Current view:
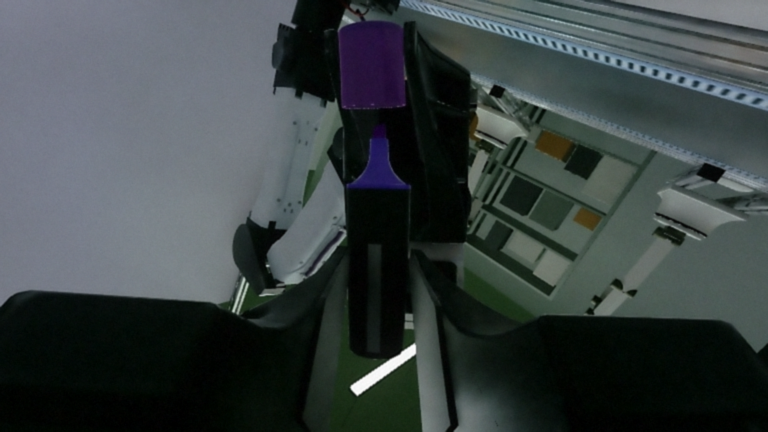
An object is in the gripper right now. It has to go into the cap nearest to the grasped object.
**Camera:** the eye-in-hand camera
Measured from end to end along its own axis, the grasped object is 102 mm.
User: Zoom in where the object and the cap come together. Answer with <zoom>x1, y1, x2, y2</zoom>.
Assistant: <zoom>310, 90, 440, 220</zoom>
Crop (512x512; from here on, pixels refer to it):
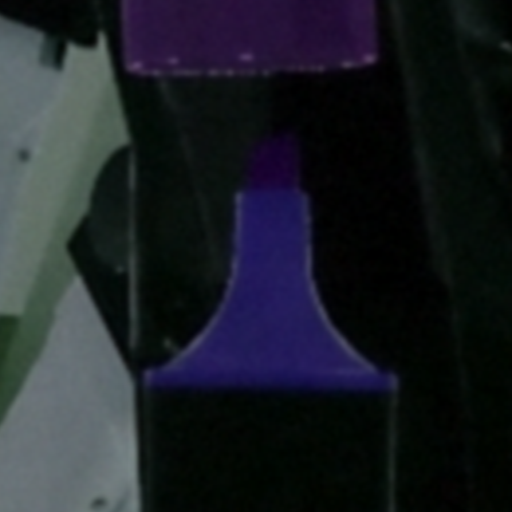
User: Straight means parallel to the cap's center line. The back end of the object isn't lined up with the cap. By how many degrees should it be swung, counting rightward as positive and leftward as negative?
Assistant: +3.0°
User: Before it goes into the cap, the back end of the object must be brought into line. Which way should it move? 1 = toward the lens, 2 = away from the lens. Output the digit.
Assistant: 2
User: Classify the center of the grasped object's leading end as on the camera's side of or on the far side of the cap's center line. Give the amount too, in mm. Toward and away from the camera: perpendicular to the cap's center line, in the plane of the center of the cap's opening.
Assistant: Can't tell exactly from this view: probably between 6 mm to the camera's side and 11 mm to the far side. A closer look or another angle would help.
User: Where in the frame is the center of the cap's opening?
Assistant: (251, 64)
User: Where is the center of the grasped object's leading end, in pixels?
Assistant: (275, 132)
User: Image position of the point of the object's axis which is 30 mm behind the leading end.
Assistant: (270, 409)
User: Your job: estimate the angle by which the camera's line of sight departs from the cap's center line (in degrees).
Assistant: 84.2 deg
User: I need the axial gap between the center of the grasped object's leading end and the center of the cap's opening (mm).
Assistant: 7 mm
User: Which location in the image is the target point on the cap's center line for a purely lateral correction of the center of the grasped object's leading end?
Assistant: (253, 133)
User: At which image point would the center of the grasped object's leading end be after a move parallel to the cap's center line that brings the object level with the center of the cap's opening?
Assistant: (272, 63)
